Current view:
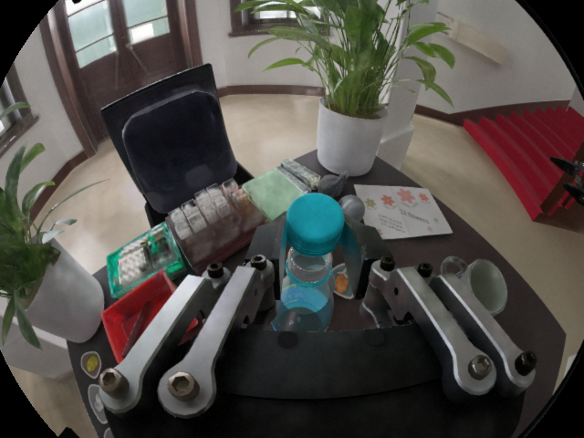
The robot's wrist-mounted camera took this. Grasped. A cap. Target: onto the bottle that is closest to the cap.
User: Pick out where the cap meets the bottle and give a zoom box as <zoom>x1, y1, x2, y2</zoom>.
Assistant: <zoom>260, 200, 370, 310</zoom>
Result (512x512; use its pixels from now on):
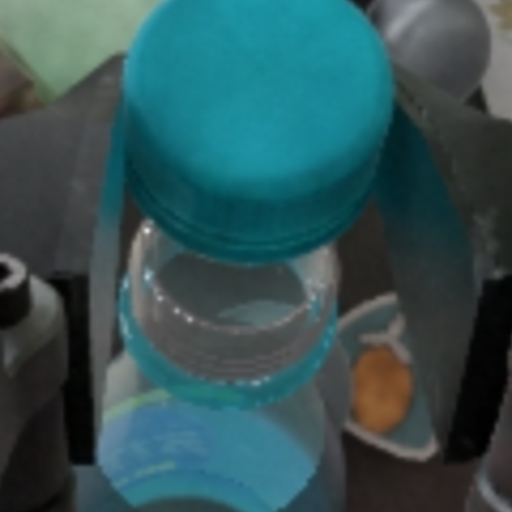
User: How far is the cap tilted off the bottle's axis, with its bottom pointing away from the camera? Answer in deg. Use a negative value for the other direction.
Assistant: 8.9
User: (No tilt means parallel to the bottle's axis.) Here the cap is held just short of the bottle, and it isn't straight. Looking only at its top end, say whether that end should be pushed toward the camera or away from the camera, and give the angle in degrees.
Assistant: Away from the camera, 8.9°
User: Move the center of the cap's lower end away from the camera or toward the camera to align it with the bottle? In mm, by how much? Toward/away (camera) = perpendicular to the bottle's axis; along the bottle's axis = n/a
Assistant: Toward, 11.1 mm
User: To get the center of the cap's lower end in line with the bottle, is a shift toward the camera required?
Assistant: Yes
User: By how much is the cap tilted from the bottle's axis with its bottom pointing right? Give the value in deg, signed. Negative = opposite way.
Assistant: 0.0
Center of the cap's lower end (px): (250, 143)
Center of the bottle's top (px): (237, 250)
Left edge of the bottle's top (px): (139, 235)
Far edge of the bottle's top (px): (250, 170)
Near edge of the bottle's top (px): (223, 339)
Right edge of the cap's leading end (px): (380, 162)
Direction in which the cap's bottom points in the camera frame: [0.02, 0.50, 0.86]
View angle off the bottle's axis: 30.2 degrees
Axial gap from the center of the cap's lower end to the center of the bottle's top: 7.4 mm
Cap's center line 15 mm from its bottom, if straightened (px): (262, 64)
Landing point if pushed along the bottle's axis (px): (245, 176)
